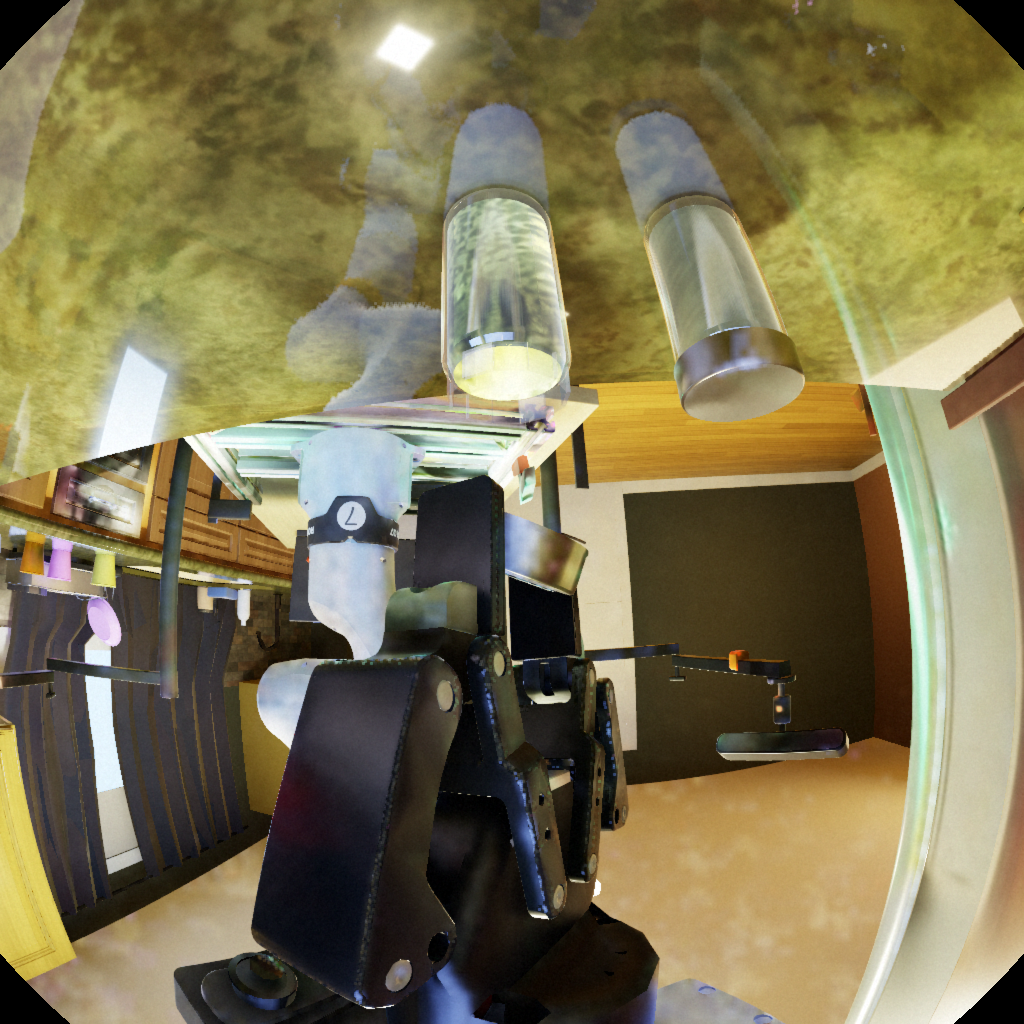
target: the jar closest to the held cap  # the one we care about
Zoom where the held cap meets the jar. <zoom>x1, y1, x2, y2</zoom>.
<zoom>340, 330, 680, 670</zoom>
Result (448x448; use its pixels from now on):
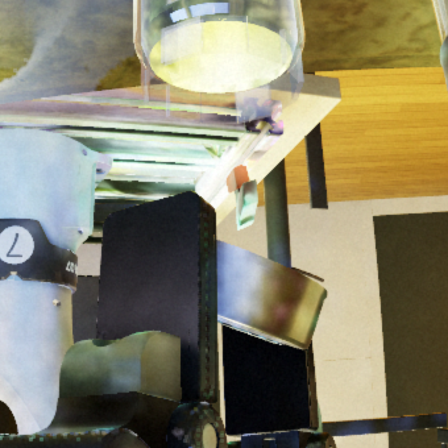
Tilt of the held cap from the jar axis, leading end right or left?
Right
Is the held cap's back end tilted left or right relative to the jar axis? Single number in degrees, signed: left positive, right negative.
22.0
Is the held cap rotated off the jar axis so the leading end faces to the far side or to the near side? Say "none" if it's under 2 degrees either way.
Near side
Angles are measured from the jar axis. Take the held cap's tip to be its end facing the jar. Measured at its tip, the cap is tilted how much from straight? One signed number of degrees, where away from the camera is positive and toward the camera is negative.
-4.4°
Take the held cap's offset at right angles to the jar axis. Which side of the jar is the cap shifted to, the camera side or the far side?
The camera side, 1.7 mm.
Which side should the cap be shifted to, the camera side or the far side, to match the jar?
The far side, 1.7 mm.
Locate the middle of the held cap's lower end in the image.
[228, 259]
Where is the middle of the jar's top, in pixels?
[222, 91]
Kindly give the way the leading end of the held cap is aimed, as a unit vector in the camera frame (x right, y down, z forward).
[0.34, -0.93, 0.15]
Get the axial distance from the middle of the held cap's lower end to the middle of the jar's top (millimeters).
41.6 mm
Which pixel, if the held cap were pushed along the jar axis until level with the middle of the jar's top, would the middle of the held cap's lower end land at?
[222, 88]
